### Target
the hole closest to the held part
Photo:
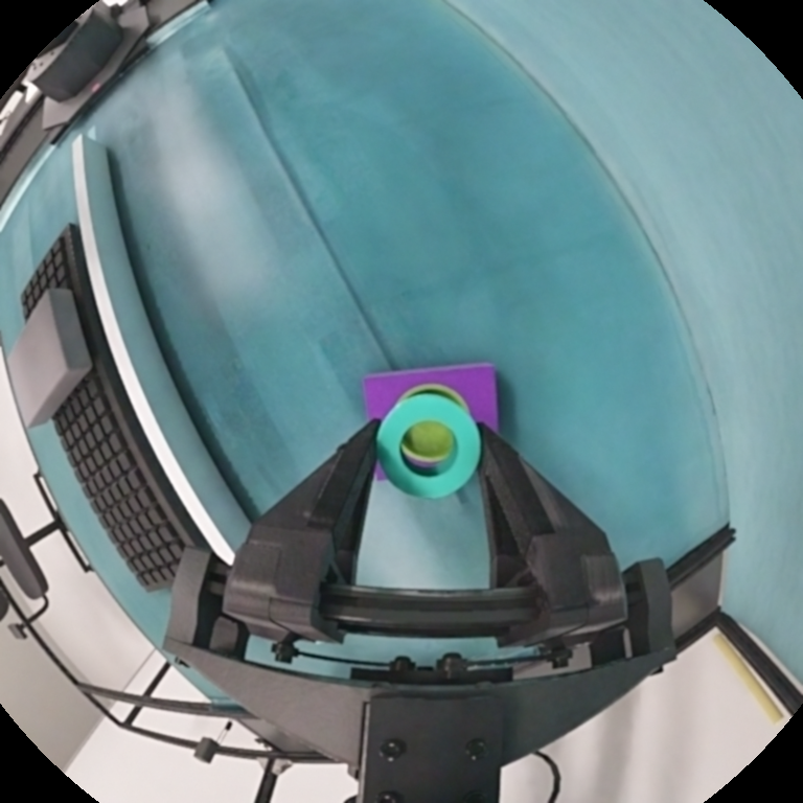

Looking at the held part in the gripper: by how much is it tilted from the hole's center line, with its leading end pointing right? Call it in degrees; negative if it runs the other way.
-0.4
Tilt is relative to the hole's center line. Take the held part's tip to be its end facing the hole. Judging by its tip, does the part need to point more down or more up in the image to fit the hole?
up
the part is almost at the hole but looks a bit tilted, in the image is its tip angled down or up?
its tip is angled down.
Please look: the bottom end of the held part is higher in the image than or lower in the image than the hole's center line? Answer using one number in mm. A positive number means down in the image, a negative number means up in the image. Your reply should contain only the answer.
-6
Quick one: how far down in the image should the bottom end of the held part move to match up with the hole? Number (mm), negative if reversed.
6
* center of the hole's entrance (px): (430, 424)
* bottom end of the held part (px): (427, 441)
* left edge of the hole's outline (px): (395, 423)
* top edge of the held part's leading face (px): (427, 394)
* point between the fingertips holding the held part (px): (428, 429)
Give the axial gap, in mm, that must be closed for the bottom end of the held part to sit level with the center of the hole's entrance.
Unclear from nearly end-on: probably 48 to 71 mm. A look from the side would settle it.
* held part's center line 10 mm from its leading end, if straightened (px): (427, 447)
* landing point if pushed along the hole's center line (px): (424, 414)
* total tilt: 6.9 degrees
